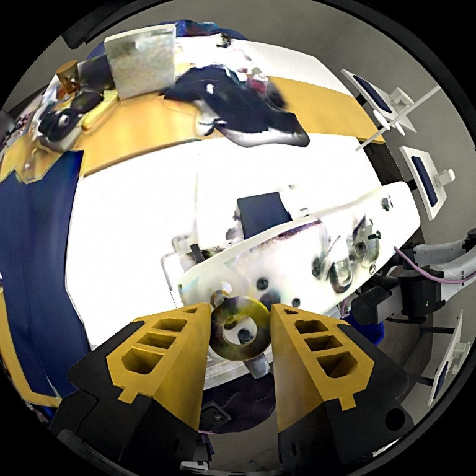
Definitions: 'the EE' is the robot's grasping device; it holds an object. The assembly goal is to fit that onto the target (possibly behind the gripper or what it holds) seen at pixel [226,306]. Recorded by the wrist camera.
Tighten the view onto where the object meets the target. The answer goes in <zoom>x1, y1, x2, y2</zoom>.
<zoom>190, 290, 290, 390</zoom>
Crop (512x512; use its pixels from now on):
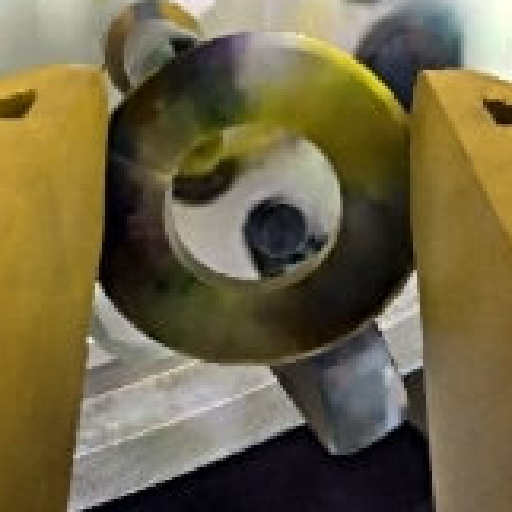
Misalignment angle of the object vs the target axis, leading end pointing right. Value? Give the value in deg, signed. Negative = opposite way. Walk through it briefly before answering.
Leading end at x=251, y=198
10 mm back along its center line: x=249, y=220
If it were straight, that would be at x=278, y=225
The difference has a component of 27.5 px left
At about 10.18 px/mm, that's 27.5 / 10.18 = 2.7 mm
Its tail end leans asin(2.7 / 10) = 16° that way, so its leading end points right
=> 16
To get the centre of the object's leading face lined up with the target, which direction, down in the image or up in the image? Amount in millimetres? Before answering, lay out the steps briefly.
Leading end at x=251, y=198, target at x=187, y=83
Gap along the axis ≈ 16.3 mm
Pushed straight on, it lands at x=218, y=162
Its miss has a component of 80.1 px down in the image
Scale that way ≈ 7.91 px/mm
Offset = 80.1 / 7.91 = 10.1 mm
=> Up, 10.1 mm
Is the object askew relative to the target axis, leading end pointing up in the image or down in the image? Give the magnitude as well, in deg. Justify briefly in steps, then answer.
Leading end at x=251, y=198
10 mm back along its center line: x=249, y=220
If it were straight, that would be at x=278, y=225
The difference has a component of 5.4 px up in the image
At about 9.58 px/mm, that's 5.4 / 9.58 = 0.6 mm
Its tail end leans asin(0.6 / 10) = 3° that way, so its leading end points down in the image
=> Down, 3°
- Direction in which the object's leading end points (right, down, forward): [0.03, 0.26, 0.97]
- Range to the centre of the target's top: 11.7 cm
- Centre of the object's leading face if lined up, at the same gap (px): x=216, y=108
